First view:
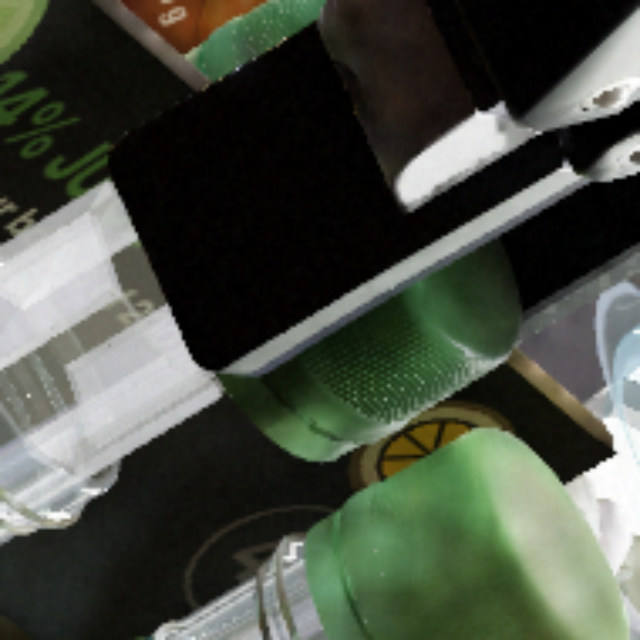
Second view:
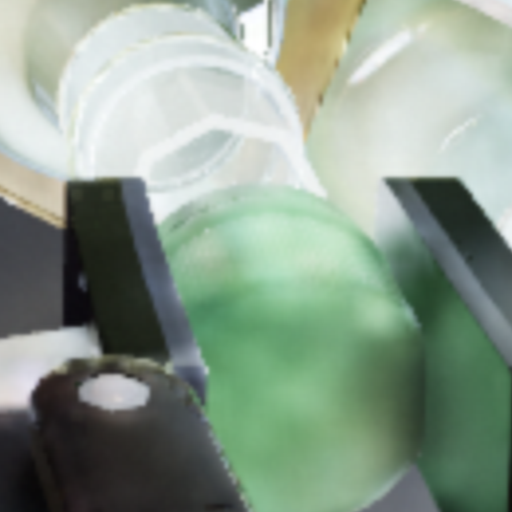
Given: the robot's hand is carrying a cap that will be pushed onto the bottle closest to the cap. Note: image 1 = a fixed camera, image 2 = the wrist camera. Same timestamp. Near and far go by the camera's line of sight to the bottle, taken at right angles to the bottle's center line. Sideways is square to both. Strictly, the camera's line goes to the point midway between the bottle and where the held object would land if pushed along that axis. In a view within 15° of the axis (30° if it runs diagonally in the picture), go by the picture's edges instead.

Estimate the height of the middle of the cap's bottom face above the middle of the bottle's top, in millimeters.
5.3

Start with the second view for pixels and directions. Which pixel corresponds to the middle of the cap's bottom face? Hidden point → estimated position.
(254, 301)

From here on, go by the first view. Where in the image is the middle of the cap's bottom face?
(258, 330)

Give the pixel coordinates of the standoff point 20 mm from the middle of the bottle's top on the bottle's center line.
(356, 170)

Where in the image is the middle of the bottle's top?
(163, 288)

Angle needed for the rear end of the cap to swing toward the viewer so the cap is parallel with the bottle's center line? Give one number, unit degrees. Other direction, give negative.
-4

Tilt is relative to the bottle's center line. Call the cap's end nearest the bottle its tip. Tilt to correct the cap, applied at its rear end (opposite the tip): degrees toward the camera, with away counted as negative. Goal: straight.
-4°

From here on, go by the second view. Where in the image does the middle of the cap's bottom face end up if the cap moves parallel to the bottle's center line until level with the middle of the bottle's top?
(241, 276)

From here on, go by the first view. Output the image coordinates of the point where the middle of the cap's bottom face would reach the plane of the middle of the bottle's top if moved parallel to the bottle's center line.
(207, 361)

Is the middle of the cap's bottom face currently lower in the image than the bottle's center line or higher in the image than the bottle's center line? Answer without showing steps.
Lower

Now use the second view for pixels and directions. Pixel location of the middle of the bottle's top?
(223, 212)

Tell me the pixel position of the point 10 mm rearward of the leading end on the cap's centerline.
(275, 354)
